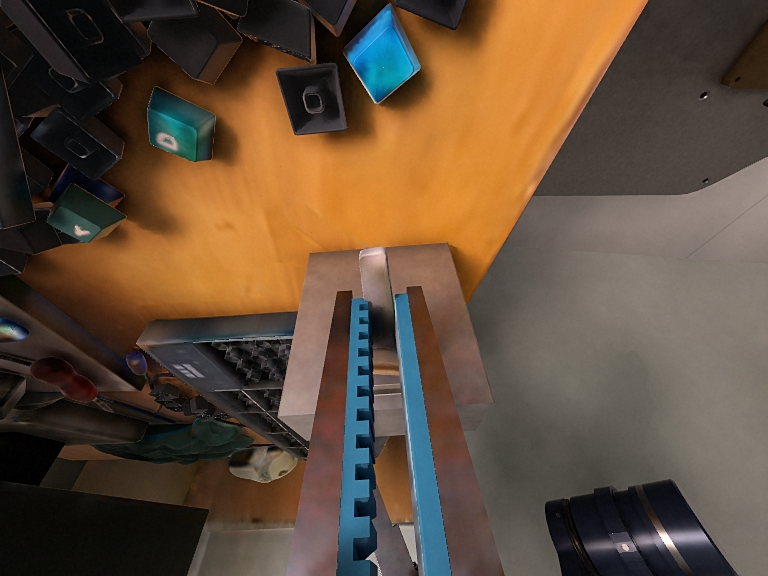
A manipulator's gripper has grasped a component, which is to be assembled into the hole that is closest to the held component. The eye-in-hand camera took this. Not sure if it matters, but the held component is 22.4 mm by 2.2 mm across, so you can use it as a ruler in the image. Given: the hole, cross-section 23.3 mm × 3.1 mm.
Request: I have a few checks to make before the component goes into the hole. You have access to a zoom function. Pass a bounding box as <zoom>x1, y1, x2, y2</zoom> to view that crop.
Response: <zoom>260, 200, 480, 420</zoom>
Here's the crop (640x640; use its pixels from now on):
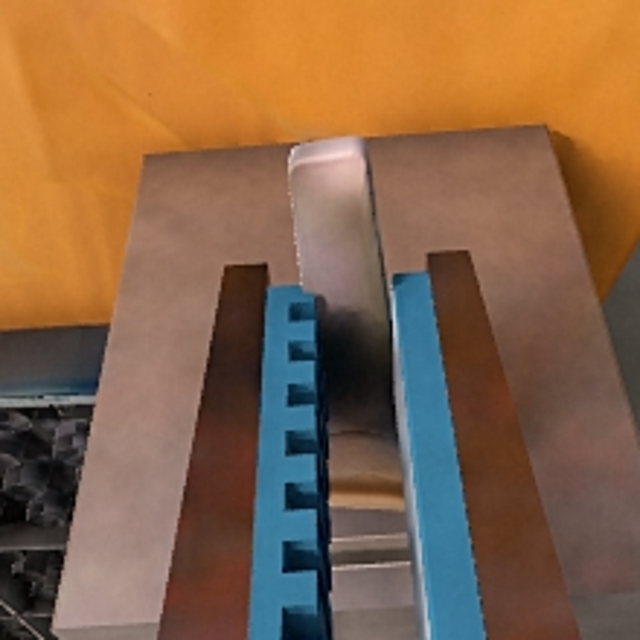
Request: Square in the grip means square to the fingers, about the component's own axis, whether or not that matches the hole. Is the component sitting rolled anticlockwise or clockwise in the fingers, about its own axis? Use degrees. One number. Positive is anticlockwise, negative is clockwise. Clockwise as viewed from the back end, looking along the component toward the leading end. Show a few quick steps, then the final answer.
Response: Across its leading end, its midline runs from (284, 499) to (459, 506)
Square in the fingers, that would run from (284, 509) to (458, 496)
So it's rolled about 6° clockwise
Final answer: -6
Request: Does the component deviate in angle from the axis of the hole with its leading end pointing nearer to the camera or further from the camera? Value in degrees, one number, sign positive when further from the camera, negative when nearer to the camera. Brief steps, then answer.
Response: If it were straight, the component would be seen about 23° from end-on
It's seen about 22° from end-on
Its back end leans 23 - 22 = 1° nearer to the camera, so its leading end points further from the camera
Final answer: 1
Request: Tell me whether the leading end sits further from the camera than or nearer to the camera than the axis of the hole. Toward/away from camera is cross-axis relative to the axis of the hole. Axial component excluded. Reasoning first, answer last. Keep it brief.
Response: Leading end at (371, 502), hole at (374, 551)
Gap along the axis ≈ 1.7 mm
Pushed straight in, it lands at (372, 508)
Its miss has a component of 42.6 px further from the camera
Scale that way ≈ 7.99 px/mm
Offset = 42.6 / 7.99 = 5.3 mm
Final answer: Further
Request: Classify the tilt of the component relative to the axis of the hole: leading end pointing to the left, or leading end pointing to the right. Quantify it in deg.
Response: 1° left
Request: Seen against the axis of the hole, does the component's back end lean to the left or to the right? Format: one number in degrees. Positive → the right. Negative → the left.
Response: 1
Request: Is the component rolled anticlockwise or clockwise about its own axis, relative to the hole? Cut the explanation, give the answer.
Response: Clockwise
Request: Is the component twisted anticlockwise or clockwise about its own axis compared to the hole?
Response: Clockwise
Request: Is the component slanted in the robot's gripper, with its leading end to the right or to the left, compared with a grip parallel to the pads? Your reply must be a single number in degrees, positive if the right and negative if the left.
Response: 1
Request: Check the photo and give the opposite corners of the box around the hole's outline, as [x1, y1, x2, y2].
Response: [278, 532, 472, 570]
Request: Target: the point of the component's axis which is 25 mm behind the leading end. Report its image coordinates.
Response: (361, 403)
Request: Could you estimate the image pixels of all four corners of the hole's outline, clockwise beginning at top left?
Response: (278, 544), (468, 532), (472, 557), (278, 570)
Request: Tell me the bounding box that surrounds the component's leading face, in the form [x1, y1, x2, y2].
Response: [285, 491, 459, 514]
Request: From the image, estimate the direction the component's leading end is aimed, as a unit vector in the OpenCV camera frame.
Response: [0.05, 0.63, 0.77]
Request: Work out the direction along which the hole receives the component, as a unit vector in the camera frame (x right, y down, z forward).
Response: [0.06, 0.64, 0.76]
